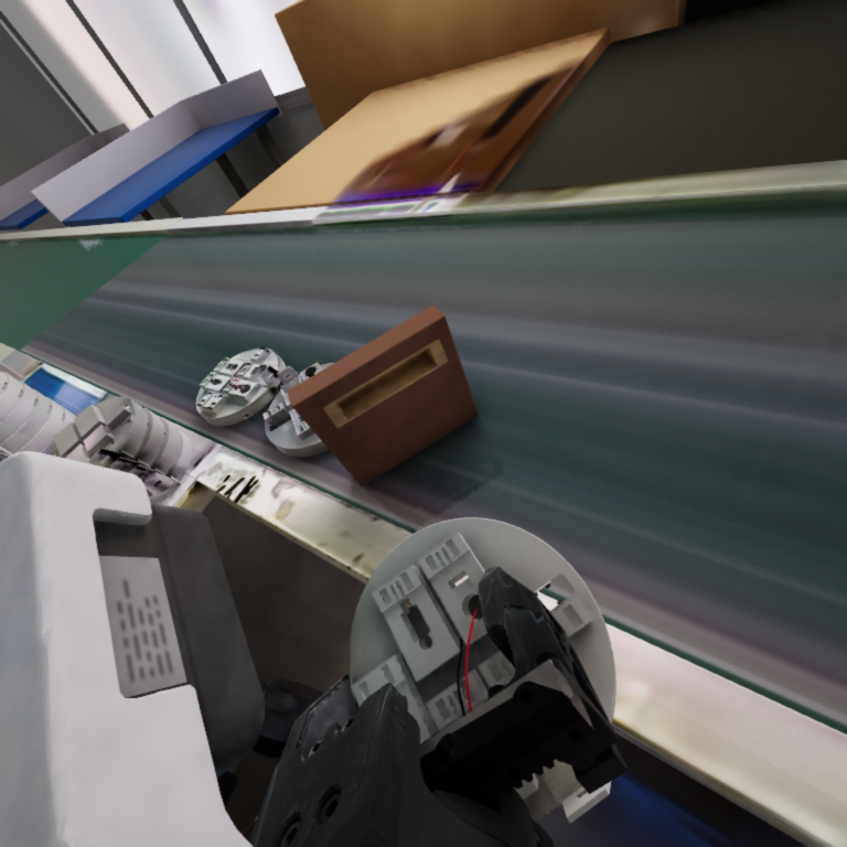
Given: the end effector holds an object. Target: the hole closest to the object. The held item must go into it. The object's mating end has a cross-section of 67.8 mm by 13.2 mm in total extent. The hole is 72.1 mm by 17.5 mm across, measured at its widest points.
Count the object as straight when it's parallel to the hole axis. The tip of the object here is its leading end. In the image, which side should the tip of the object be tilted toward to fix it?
Right
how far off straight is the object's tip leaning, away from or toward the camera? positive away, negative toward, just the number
-13°
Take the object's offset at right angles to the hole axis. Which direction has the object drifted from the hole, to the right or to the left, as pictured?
It has drifted to the left.
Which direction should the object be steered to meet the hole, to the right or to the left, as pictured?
It should be steered to the right.
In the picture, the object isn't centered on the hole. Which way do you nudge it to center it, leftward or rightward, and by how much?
Rightward, 33.1 mm
